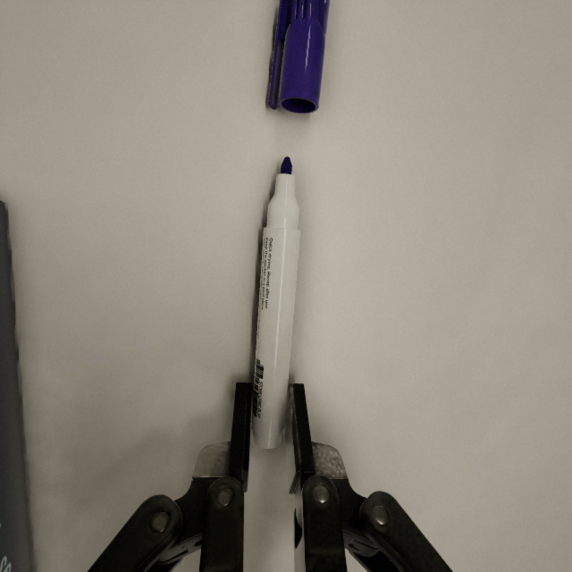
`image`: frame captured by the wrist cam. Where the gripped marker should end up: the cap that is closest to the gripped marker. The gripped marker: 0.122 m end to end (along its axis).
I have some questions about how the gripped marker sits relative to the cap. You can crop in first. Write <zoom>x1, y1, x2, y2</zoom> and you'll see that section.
<zoom>190, 40, 390, 240</zoom>
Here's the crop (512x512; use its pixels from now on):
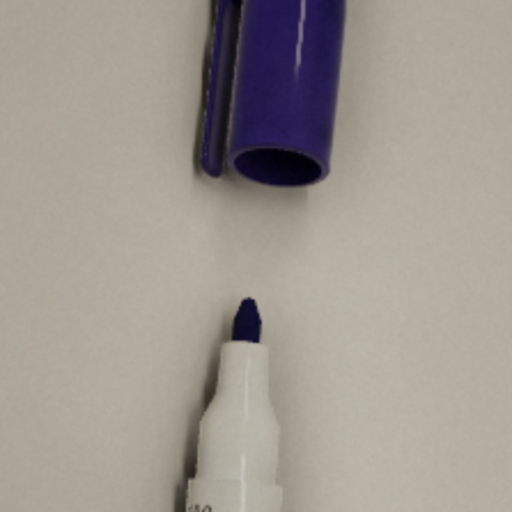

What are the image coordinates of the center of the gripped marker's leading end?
(249, 296)

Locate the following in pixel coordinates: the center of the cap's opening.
(277, 167)

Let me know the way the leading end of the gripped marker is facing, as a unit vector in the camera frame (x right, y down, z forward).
[0.07, -0.99, -0.13]

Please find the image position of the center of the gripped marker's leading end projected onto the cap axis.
(264, 298)

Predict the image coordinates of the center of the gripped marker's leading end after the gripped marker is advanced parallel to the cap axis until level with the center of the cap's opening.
(262, 166)

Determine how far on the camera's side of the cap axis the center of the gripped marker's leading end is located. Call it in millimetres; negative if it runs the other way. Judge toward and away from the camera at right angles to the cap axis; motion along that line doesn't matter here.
-0.3

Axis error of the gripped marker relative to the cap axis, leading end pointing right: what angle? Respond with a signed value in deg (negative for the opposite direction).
-2

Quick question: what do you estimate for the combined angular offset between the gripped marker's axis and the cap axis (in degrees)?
3°
